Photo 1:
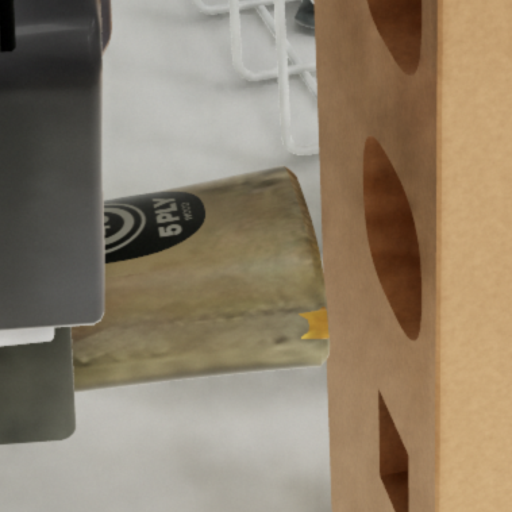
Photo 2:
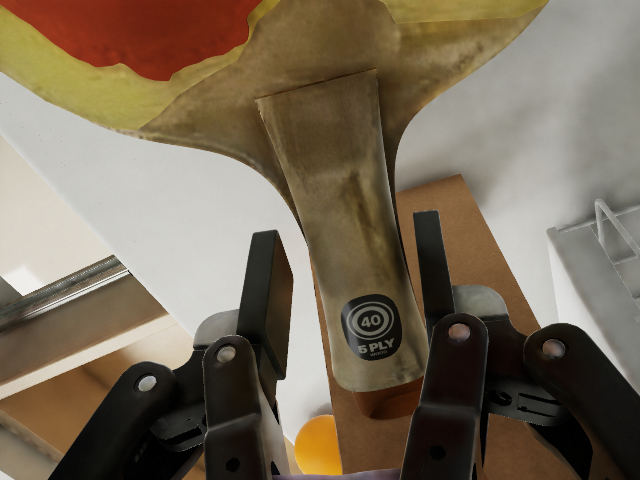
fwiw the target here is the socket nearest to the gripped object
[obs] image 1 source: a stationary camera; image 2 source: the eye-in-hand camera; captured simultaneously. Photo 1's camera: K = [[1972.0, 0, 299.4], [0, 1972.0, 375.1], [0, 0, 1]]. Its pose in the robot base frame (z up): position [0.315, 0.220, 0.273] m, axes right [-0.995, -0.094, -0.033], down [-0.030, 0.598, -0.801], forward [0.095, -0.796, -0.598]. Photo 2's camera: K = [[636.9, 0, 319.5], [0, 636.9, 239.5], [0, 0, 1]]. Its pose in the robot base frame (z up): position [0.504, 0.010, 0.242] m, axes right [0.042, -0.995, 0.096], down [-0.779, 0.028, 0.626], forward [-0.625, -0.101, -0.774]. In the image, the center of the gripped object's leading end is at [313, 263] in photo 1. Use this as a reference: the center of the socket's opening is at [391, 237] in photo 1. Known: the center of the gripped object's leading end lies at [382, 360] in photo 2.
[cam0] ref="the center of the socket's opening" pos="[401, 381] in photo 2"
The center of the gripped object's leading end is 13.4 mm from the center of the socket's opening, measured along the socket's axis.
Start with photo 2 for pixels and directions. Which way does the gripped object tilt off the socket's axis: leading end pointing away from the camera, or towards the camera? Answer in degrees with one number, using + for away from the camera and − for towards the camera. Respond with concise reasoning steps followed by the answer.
If it were straight, the gripped object would be seen about 39° from end-on
It's seen about 41° from end-on
Its rear end leans 41 - 39 = 2° away from the camera, so its leading end points towards the camera
So: -2

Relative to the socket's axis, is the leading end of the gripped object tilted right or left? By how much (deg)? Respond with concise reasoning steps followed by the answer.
Leading end at [382, 360]
50 mm back along its center line: [358, 244]
If it were straight, that would be at [344, 251]
The difference has a component of 15.4 px right
At about 3.55 px/mm, that's 15.4 / 3.55 = 4.3 mm
Its rear end leans asin(4.3 / 50) = 5° that way, so its leading end points left
So: Left, 5°

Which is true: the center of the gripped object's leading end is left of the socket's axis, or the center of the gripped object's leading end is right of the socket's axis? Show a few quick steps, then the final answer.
Leading end at [382, 360], socket at [401, 381]
Gap along the axis ≈ 13.4 mm
Pushed straight in, it lands at [390, 384]
Its miss has a component of 11.4 px left
Scale that way ≈ 2.92 px/mm
Offset = 11.4 / 2.92 = 3.9 mm
So: Left
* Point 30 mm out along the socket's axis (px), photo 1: [202, 266]
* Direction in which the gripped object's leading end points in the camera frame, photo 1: [0.99, -0.14, 0.07]
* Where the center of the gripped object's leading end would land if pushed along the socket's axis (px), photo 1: [397, 250]

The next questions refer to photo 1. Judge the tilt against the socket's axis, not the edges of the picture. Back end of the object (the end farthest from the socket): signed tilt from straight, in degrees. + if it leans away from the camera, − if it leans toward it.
5°

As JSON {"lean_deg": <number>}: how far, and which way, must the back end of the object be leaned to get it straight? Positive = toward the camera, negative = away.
{"lean_deg": 5}
